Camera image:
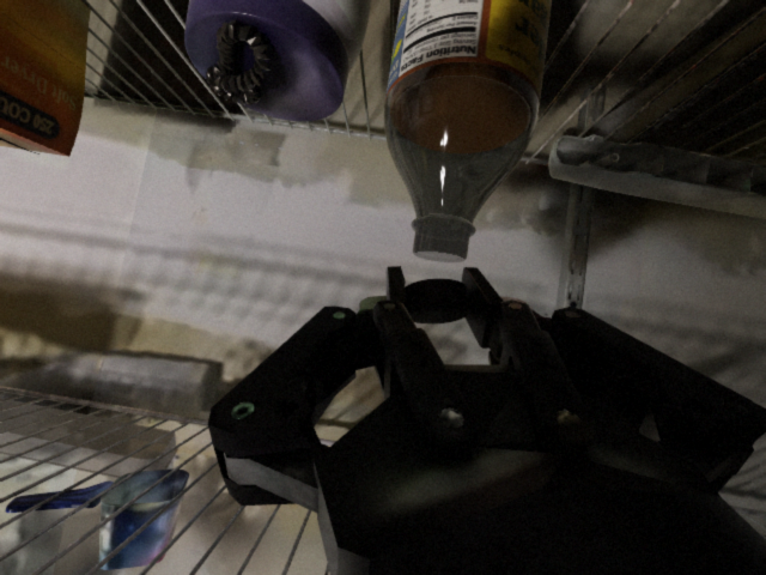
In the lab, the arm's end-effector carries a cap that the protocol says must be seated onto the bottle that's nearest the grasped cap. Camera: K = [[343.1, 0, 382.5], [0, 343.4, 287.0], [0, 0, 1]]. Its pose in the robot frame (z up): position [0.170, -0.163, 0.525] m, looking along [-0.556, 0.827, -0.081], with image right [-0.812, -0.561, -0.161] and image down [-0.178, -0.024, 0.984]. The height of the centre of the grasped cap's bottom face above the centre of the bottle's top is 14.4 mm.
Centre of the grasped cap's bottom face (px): [434, 290]
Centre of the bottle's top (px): [438, 257]
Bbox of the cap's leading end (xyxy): [402, 278, 466, 300]
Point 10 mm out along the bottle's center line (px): [435, 279]
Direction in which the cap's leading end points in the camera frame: [-0.01, -0.93, 0.36]
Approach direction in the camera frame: [0.16, -0.98, 0.08]
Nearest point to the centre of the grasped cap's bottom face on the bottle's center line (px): [433, 288]
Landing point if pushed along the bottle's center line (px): [438, 260]
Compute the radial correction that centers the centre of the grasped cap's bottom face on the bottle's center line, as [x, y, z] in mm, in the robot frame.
[5.2, -5.3, 0.0]
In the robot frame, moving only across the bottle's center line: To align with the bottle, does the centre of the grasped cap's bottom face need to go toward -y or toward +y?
-y
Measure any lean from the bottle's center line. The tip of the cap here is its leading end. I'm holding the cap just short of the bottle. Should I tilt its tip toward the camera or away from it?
Toward the camera.
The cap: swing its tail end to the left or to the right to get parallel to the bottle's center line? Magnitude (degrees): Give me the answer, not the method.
12 degrees left
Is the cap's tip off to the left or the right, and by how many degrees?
The left, 12°
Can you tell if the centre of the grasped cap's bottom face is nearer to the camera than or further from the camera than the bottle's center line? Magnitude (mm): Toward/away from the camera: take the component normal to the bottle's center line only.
Unclear from this view: somewhere between 5.0 mm further and 18.0 mm further. A closer look or another angle would help.
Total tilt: 19 degrees
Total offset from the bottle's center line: 7.4 mm
